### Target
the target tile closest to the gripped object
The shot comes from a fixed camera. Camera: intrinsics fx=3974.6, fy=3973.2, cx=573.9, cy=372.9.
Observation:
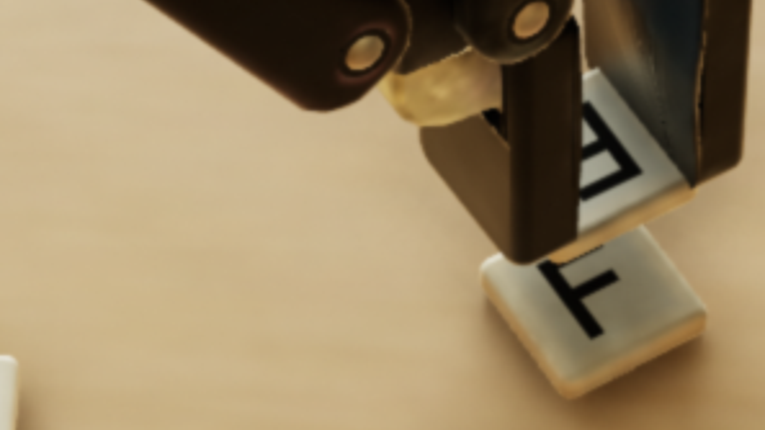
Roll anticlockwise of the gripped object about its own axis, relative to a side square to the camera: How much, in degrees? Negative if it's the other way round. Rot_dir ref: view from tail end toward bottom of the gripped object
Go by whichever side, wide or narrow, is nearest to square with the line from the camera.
36
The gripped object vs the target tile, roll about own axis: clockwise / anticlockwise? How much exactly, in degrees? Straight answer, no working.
1 degree clockwise
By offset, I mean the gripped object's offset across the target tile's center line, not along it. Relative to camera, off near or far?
Far
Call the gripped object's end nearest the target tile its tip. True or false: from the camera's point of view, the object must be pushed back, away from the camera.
False
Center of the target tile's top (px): [594, 286]
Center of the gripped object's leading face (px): [582, 173]
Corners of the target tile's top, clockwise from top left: [474, 260], [620, 188], [714, 311], [567, 387]
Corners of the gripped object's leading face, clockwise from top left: [464, 148], [609, 78], [702, 199], [554, 272]
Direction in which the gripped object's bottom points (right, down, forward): [-0.04, 0.54, 0.84]
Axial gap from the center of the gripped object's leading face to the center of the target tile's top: 7.0 mm
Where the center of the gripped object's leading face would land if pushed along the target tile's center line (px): [579, 210]
